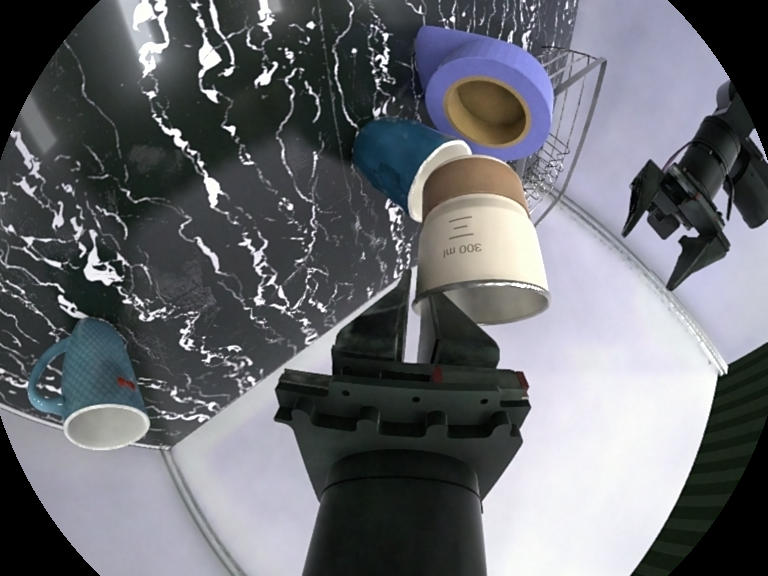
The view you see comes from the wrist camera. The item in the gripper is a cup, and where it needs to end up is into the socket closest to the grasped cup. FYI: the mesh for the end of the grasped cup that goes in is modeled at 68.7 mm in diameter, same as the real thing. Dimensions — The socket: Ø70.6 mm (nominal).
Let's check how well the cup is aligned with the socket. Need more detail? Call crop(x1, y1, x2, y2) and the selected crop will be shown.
crop(320, 50, 650, 380)
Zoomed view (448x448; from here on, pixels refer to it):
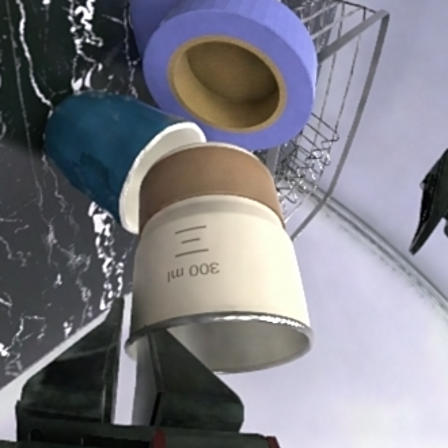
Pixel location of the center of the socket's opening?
[225, 87]
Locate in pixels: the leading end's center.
[206, 186]
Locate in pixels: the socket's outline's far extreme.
[213, 123]
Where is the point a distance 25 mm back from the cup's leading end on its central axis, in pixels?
[211, 226]
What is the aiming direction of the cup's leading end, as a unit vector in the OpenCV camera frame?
[0.07, -0.94, 0.34]
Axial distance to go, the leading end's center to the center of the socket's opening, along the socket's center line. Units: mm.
89.0 mm
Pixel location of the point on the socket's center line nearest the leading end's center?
[187, 183]
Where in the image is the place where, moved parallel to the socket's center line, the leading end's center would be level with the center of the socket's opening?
[241, 88]
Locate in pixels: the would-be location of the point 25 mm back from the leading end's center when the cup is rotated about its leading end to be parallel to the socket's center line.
[191, 224]
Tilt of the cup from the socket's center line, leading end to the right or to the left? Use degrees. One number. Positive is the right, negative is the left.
-21
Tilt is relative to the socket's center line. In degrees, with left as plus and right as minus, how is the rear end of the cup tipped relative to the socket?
-21°
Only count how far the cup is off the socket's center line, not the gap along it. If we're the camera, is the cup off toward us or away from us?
toward us
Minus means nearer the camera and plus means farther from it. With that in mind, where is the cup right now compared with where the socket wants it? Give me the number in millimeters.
-3.9 mm
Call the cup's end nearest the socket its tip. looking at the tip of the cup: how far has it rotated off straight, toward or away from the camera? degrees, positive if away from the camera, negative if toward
+7°
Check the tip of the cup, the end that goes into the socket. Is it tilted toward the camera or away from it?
Away from it
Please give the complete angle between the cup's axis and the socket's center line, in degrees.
22°
